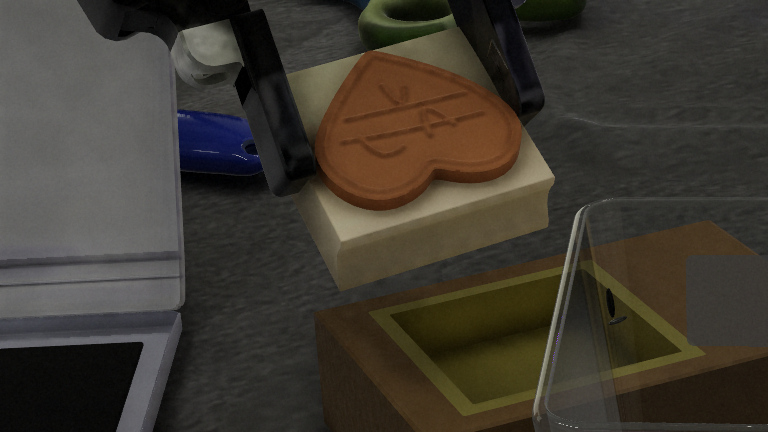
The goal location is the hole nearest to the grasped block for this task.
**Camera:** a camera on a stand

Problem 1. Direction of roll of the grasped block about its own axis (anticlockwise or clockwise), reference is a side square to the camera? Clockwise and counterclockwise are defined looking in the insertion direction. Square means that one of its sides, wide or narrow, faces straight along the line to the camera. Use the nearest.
Anticlockwise

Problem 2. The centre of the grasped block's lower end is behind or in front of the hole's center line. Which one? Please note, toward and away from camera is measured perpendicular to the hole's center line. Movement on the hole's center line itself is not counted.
Behind

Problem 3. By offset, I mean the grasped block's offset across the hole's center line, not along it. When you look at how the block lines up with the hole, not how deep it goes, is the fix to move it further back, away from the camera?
No

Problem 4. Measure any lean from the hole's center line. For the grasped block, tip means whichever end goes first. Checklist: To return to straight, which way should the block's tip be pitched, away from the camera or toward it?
The tip should be pitched 27° toward the camera.

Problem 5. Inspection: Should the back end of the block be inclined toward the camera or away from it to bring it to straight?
The back end should be inclined 27° away from the camera.

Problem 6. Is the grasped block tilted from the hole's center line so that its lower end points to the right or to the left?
Left

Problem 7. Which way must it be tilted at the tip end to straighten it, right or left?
right
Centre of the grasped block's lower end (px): [401, 179]
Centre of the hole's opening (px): [531, 332]
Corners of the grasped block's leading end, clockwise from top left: [258, 133], [457, 76], [548, 228], [339, 292]
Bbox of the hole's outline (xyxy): [389, 268, 682, 404]
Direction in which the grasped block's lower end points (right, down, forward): [-0.03, 0.64, 0.77]
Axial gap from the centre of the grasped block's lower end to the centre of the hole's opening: 38.1 mm
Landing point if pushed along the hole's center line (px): [412, 327]
